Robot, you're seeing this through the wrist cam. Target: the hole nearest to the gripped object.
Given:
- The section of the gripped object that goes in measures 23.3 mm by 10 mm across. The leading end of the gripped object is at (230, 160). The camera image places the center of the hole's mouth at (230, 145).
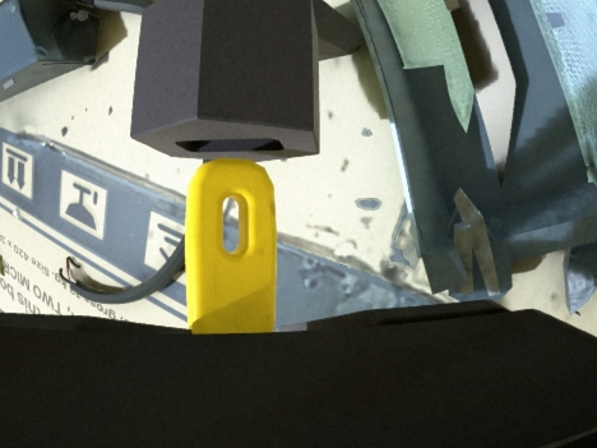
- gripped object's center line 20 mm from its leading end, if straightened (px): (228, 234)
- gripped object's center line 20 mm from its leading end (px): (231, 234)
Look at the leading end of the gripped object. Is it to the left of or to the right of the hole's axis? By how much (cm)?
right, 0.03 cm
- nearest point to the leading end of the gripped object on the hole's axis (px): (229, 159)
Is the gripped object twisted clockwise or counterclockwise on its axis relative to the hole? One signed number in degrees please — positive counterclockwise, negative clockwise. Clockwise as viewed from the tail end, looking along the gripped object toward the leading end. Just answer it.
-31
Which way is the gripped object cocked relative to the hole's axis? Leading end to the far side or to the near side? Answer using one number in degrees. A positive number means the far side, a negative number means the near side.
0
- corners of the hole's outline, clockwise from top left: (170, 141), (278, 138), (286, 150), (190, 152)
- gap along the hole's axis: 0.39 cm
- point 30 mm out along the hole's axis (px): (226, 257)
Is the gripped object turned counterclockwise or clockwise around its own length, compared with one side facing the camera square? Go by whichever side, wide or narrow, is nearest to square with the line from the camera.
clockwise
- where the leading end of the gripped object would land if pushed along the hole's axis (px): (231, 146)
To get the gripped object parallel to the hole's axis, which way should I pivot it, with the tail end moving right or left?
left
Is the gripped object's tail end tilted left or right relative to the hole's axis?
right
